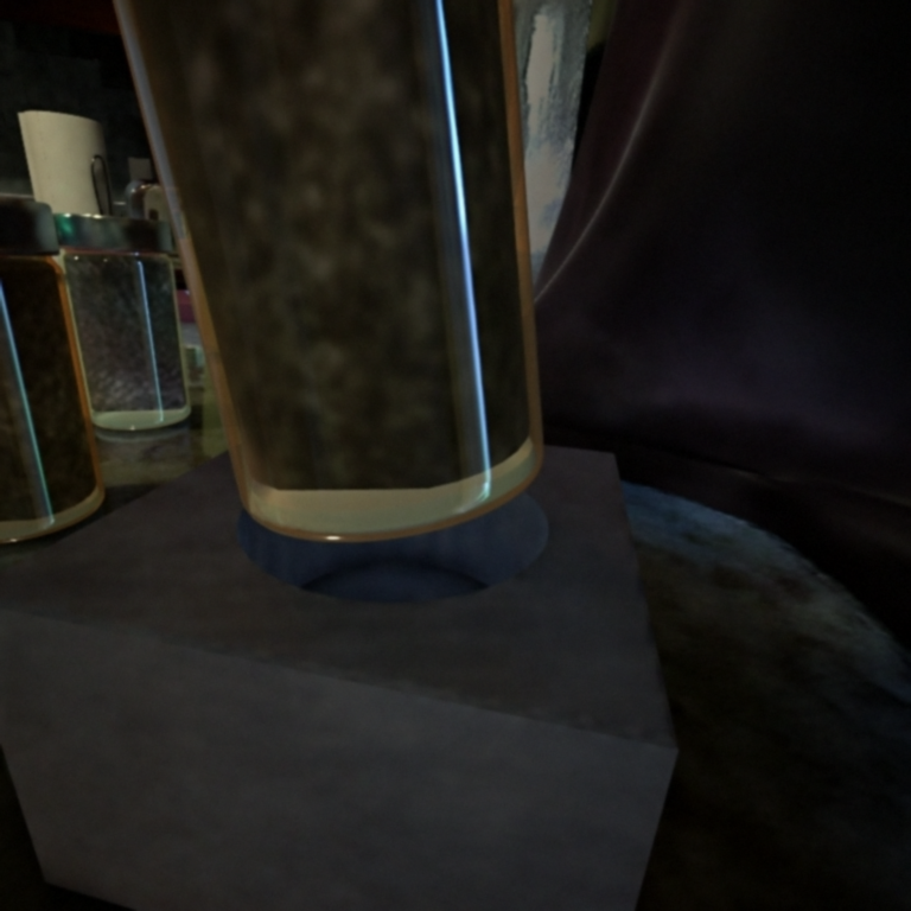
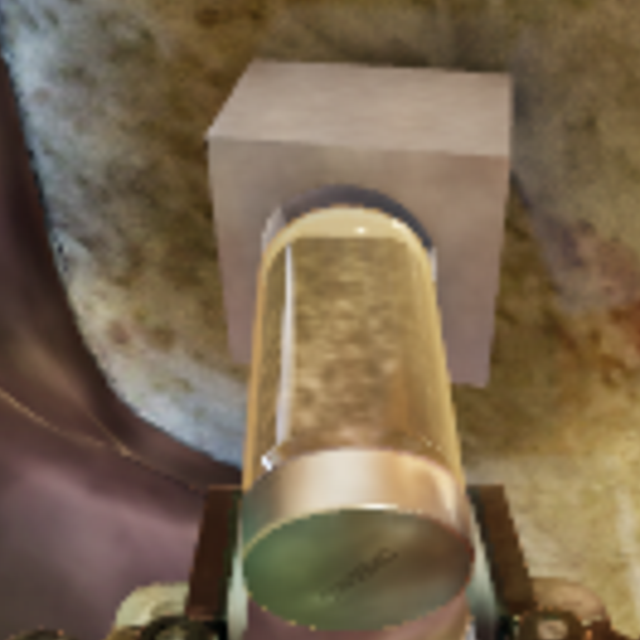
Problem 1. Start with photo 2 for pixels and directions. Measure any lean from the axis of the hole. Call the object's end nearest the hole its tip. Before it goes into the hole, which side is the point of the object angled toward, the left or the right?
It's angled toward the left.

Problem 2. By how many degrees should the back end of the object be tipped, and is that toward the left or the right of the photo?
10°, toward the left.
